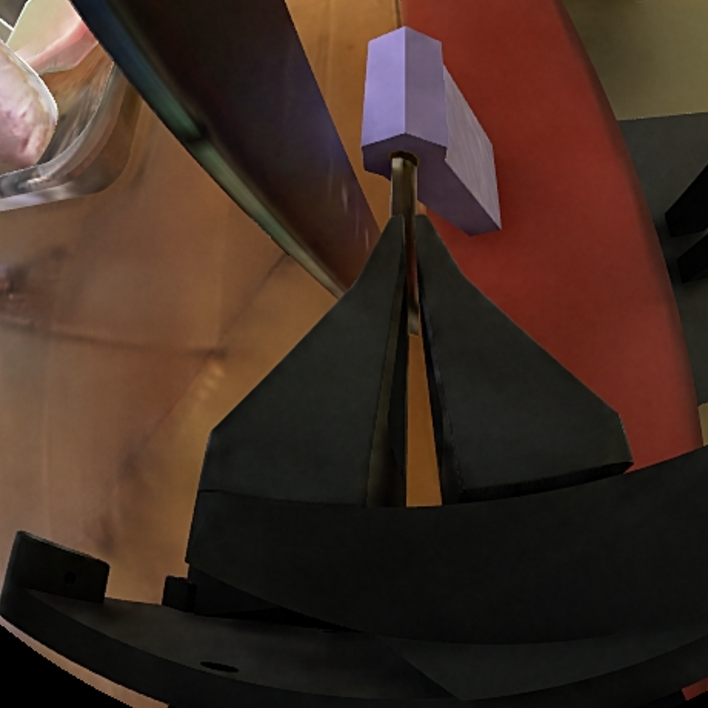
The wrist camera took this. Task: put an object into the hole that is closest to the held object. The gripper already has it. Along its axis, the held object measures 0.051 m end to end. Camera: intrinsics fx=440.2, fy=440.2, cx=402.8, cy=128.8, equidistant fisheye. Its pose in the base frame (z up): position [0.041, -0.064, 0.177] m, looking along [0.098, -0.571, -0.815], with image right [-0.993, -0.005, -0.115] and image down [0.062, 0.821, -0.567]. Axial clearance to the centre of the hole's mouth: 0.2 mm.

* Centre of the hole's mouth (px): (404, 159)
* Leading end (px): (404, 163)
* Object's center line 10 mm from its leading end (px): (403, 193)
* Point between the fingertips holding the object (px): (409, 232)
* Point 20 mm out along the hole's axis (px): (404, 222)
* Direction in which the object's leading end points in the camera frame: [0.00, -0.80, 0.60]
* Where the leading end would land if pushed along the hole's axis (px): (404, 163)
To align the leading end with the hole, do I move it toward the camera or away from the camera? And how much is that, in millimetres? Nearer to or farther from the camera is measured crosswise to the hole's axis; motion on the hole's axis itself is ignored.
Toward, 2 mm
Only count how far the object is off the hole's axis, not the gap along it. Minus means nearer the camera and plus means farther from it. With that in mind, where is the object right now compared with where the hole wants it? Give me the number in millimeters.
+2 mm
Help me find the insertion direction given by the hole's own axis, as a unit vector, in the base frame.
[0.00, -1.00, 0.00]
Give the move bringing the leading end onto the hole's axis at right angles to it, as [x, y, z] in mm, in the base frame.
[-0.3, 0.0, 2.1]
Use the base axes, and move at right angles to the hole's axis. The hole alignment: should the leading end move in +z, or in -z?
+z
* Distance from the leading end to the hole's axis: 2 mm
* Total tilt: 2°
